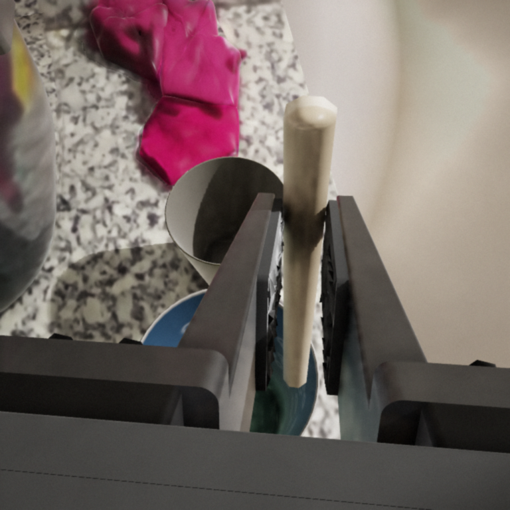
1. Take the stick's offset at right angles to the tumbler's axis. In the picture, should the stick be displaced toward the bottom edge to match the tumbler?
No

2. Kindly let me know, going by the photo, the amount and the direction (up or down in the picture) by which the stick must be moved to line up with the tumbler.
Up, 3 mm

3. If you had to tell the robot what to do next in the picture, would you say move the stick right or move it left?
I'd say move it left.

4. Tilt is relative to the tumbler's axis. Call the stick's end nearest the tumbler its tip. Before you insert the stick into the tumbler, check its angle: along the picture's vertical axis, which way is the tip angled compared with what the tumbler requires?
Down

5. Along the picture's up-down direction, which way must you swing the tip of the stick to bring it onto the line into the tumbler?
Upward

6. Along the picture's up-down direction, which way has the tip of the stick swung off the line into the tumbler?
Downward
